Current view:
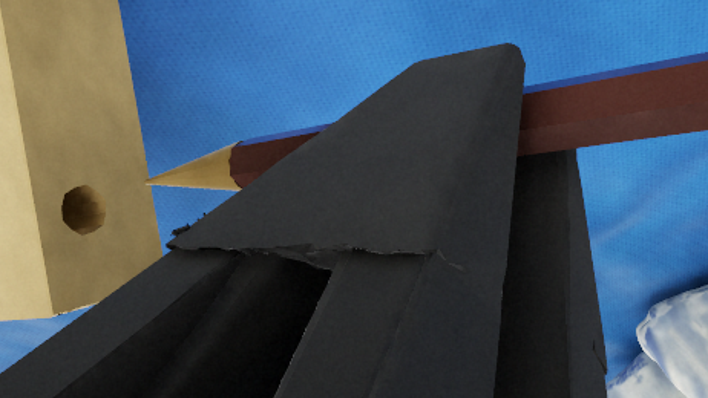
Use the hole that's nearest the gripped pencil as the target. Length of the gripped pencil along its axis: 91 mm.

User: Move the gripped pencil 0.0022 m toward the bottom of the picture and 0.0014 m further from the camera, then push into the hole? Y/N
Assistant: Yes. It's already straight, so go ahead.
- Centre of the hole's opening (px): x=84, y=209
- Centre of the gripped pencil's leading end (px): x=145, y=182
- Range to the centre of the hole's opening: 12.6 cm
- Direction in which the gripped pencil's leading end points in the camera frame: [-0.84, 0.13, 0.52]
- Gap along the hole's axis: 0.0179 m
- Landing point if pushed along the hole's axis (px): x=73, y=197
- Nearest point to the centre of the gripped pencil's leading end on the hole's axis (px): x=157, y=195
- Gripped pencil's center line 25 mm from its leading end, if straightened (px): x=273, y=155
